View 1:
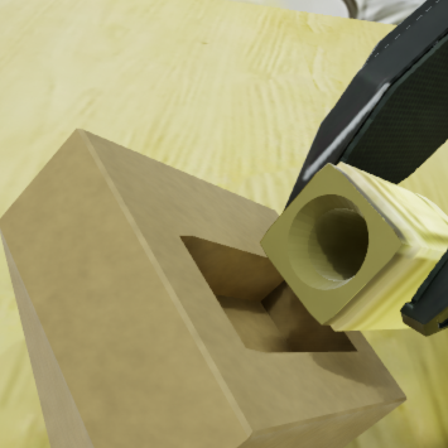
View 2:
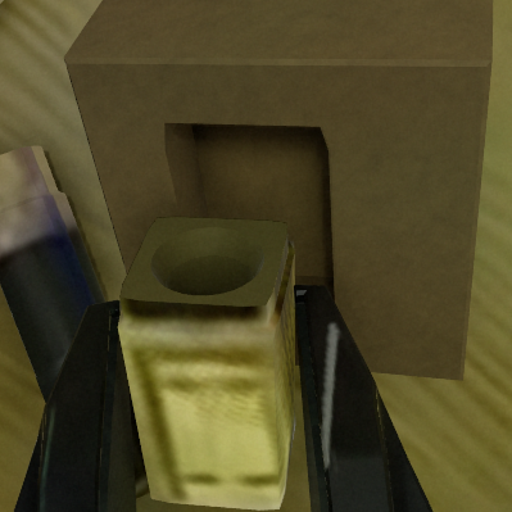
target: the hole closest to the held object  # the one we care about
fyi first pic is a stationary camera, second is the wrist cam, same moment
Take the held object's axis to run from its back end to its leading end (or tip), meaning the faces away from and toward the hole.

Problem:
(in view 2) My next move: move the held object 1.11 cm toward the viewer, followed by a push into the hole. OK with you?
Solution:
Not yet. Tilt the held object's back end 7.6 deg away from the viewer, pivoting on its leading end. Turn it 2.2 deg anticlockwise, as seen from its back end. Then make that move, and push it straight in.
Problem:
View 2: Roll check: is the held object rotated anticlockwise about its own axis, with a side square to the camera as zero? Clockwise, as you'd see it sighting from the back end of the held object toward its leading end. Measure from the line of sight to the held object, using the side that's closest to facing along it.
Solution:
yes
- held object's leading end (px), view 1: (346, 290)
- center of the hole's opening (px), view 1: (278, 299)
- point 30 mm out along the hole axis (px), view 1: (400, 191)
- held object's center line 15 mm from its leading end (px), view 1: (397, 235)
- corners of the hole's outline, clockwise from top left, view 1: (176, 231), (298, 265), (358, 352), (248, 352)
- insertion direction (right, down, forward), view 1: [-0.71, 0.64, 0.28]
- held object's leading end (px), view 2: (230, 320)
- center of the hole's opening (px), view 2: (256, 236)
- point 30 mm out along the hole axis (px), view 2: (212, 386)
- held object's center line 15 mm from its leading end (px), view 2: (213, 387)
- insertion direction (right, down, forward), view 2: [0.22, -0.68, 0.70]
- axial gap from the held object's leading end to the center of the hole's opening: 0.87 cm
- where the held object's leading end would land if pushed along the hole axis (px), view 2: (242, 281)
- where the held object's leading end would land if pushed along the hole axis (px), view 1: (314, 317)
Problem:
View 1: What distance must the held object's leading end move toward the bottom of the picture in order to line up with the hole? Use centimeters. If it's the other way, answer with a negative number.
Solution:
-0.71
